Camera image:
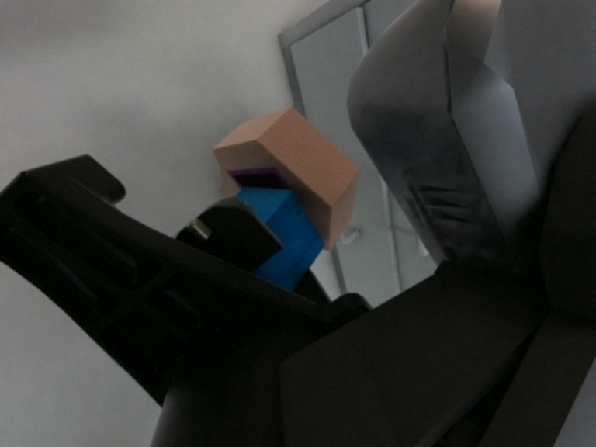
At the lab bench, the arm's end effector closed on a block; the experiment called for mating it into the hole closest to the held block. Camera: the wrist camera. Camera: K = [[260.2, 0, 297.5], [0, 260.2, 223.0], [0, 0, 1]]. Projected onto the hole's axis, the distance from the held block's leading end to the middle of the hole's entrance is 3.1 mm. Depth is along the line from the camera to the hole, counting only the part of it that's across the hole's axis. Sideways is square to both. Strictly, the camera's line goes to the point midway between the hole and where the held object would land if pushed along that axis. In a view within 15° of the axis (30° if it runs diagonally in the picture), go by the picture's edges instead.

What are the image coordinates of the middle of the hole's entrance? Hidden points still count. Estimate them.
(272, 202)
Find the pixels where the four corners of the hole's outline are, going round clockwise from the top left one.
(232, 174), (275, 172), (314, 231), (270, 223)
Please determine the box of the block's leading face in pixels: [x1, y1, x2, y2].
[243, 186, 326, 244]
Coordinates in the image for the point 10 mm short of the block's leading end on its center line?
(275, 225)
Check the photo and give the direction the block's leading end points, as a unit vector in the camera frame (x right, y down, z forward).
[0.55, -0.72, 0.41]
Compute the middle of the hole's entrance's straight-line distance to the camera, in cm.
17.9 cm
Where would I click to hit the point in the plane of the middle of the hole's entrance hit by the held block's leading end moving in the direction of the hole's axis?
(287, 211)
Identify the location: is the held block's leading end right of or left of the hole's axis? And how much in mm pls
12 mm right
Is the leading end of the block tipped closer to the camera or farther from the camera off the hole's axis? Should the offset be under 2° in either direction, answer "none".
none
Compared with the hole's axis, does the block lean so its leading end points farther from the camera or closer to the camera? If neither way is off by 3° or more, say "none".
none
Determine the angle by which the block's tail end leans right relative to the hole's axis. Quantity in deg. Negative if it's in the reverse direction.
0.6
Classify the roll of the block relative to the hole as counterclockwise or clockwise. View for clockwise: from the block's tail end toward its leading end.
Clockwise
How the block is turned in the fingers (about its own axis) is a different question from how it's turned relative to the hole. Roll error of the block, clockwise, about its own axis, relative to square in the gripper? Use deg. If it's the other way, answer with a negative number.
14.0
